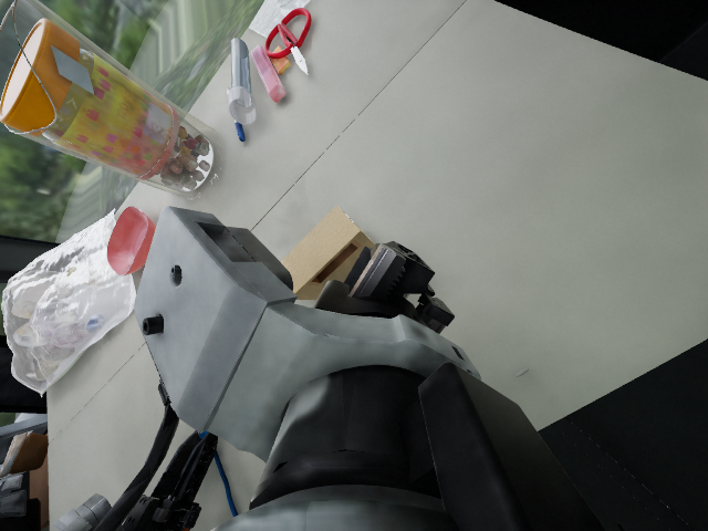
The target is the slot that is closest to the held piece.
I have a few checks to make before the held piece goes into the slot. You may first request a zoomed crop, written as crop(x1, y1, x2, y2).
crop(220, 160, 400, 340)
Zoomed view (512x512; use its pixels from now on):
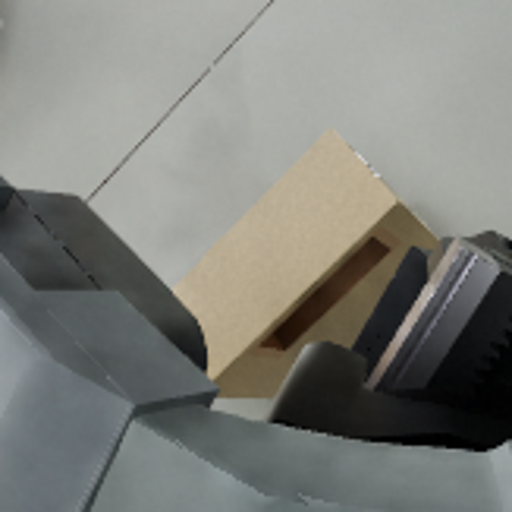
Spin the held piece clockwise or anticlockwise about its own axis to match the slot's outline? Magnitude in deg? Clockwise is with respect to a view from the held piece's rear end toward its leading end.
12.9° clockwise
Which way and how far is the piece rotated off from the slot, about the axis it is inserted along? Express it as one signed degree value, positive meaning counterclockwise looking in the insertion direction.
+12.9°
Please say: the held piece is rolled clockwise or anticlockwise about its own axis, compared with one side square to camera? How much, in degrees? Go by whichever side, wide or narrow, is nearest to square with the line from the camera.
20.5° anticlockwise
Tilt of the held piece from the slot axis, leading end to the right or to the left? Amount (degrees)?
11.2° left
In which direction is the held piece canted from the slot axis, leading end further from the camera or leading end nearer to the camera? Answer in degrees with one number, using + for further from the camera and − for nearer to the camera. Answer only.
5.3
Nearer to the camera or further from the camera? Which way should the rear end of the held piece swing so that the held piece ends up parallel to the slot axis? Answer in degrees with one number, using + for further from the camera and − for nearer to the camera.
5.3
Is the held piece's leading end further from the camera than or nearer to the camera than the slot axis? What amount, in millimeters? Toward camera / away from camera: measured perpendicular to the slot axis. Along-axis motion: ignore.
Can't tell exactly from this view: probably between 39.0 mm nearer and 27.0 mm nearer. A closer look or another angle would help.
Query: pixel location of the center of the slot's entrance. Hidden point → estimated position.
[326, 297]
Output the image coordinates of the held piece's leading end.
[377, 330]
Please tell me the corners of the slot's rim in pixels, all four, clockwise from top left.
[258, 346], [372, 235], [391, 249], [285, 350]
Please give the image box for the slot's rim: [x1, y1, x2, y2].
[258, 235, 391, 350]
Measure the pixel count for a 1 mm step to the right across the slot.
2.8
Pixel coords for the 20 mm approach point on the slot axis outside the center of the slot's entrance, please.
[357, 338]
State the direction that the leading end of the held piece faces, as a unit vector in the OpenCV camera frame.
[-0.71, -0.56, 0.42]
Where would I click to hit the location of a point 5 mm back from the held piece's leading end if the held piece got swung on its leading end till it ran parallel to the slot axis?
[387, 343]
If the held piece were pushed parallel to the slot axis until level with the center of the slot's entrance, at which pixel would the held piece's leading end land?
[315, 251]
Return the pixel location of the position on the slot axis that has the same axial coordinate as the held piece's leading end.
[380, 367]
